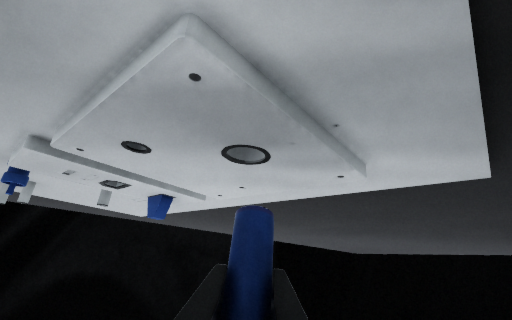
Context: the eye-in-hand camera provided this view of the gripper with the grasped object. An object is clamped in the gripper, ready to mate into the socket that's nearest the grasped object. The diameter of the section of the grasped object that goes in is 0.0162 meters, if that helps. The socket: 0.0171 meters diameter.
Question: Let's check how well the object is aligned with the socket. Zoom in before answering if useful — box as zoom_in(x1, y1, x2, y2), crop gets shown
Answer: zoom_in(140, 20, 440, 320)
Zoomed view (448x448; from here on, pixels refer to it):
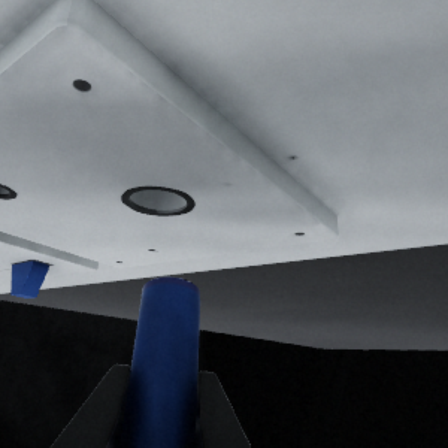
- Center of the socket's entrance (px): (158, 202)
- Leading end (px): (171, 291)
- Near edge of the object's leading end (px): (173, 275)
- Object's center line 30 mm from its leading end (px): (161, 408)
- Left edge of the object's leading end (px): (142, 288)
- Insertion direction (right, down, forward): [0.08, -0.92, 0.37]
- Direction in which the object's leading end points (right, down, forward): [0.08, -0.75, 0.66]
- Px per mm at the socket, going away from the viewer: 1.3
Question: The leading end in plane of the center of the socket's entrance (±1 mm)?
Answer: No
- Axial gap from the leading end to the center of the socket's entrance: 25.1 mm
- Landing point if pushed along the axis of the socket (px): (178, 207)
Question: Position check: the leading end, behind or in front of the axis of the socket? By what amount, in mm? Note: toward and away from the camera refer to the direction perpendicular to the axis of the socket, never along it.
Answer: Behind, 2.8 mm
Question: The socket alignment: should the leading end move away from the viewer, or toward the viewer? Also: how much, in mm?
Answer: Toward, 2.8 mm
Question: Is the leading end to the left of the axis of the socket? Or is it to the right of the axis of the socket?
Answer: Right
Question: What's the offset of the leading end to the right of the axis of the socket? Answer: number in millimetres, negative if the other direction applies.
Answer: 6.2
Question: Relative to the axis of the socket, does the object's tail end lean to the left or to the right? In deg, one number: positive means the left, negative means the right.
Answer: 1
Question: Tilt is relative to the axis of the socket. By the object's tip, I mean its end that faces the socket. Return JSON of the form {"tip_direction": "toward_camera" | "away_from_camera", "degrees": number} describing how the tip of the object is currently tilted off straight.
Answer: {"tip_direction": "away_from_camera", "degrees": 19}
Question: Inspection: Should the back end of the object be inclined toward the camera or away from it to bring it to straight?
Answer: The back end should be inclined 19° away from the camera.
